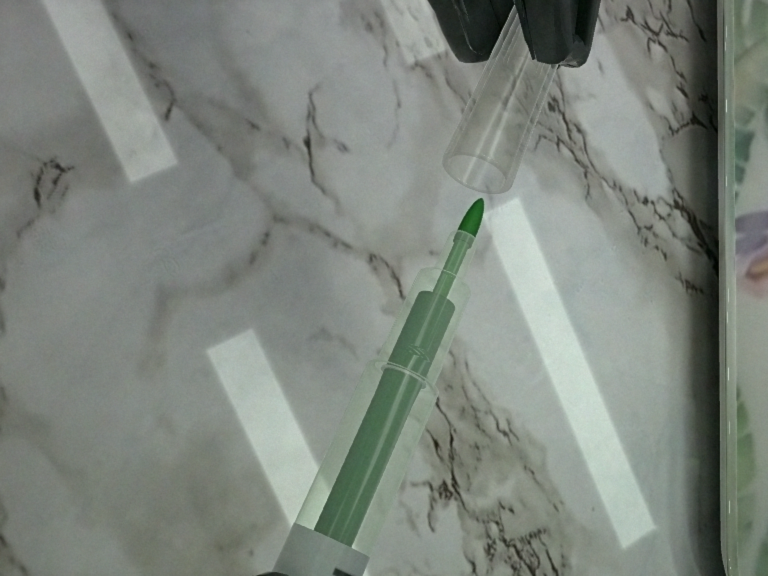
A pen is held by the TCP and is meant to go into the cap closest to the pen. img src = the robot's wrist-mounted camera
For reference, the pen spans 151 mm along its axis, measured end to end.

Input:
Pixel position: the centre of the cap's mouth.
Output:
(476, 173)
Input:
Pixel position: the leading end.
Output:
(482, 198)
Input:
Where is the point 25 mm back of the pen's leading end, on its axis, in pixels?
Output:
(409, 362)
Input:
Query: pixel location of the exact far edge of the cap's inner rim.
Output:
(471, 186)
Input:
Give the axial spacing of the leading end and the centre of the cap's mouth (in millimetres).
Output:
4.4 mm
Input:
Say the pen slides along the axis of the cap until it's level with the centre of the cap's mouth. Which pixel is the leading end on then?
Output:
(493, 171)
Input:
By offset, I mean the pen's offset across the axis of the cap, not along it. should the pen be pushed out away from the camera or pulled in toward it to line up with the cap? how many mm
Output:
pushed out away from the camera, 2.4 mm
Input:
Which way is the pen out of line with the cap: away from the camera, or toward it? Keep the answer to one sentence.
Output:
It is out of line toward the camera.
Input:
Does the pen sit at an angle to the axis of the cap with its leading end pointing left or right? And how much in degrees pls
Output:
right, 1°
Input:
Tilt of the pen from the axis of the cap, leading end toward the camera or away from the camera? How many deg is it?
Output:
away, 1°
